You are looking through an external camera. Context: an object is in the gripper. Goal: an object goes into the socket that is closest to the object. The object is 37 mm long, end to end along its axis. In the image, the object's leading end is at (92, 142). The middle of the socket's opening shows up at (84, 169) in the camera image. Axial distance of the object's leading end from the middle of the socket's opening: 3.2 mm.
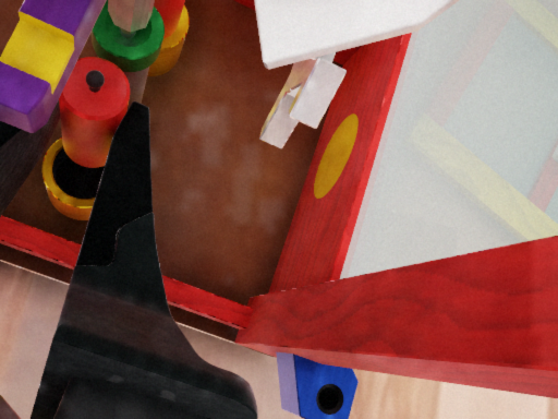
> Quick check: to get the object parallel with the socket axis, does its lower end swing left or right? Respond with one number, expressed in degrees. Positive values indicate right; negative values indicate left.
1

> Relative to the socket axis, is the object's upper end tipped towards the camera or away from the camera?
Away

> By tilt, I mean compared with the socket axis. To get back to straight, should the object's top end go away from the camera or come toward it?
Toward

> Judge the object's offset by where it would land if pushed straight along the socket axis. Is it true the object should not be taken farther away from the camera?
Yes

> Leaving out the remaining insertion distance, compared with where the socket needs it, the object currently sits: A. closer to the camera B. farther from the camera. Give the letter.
B
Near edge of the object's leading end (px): (92, 168)
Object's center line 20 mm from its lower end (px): (93, 110)
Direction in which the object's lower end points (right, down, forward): [-0.31, 0.24, 0.92]
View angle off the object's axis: 20°
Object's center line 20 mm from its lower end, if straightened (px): (92, 115)
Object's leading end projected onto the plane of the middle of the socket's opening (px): (92, 145)
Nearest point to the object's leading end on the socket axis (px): (84, 166)
